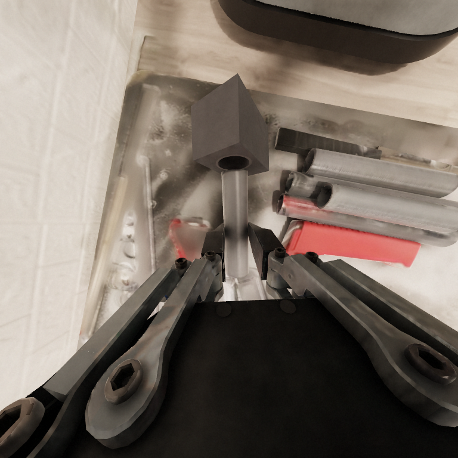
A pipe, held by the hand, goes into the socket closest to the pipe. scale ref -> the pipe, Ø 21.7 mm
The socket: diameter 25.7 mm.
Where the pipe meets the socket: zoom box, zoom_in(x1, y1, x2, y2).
zoom_in(130, 140, 300, 310)
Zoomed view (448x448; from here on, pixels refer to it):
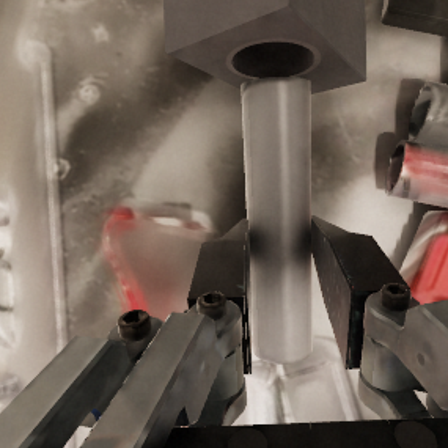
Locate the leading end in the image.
[275, 84]
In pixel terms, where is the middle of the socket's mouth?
[273, 62]
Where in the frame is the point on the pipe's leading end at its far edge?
[275, 89]
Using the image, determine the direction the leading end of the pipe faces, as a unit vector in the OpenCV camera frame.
[-0.04, -0.98, -0.21]
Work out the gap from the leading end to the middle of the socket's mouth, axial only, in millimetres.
6.1
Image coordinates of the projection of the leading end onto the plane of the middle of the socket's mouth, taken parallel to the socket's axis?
[275, 64]
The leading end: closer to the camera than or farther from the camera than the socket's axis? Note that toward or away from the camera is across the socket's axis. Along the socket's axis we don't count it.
Farther
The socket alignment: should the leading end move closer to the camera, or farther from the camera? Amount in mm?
1.9 mm closer
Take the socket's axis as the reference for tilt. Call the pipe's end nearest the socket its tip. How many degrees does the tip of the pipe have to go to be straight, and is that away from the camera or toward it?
11°, away from the camera
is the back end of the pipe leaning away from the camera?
yes
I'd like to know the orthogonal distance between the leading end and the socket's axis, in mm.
1.9
